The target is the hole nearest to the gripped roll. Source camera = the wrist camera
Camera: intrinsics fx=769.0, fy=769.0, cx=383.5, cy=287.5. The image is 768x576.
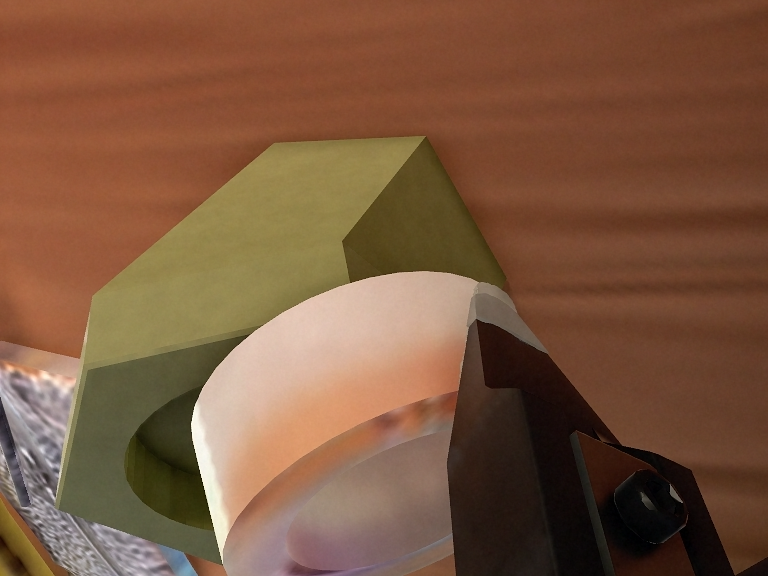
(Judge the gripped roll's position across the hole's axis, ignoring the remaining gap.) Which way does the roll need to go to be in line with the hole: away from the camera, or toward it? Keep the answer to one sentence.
It needs to go away from the camera.

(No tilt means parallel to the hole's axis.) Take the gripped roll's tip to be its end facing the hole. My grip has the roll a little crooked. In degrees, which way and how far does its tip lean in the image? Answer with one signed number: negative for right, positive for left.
11°

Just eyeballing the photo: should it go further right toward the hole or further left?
It should go further left.

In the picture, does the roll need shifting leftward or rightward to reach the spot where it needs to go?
It needs shifting leftward.

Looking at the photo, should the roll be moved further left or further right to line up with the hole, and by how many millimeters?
Further left, 14.7 mm

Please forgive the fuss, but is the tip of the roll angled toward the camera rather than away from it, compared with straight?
Yes

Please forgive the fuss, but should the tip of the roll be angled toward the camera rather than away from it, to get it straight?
No

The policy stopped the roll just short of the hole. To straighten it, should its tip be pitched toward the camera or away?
Its tip should be pitched away from the camera.
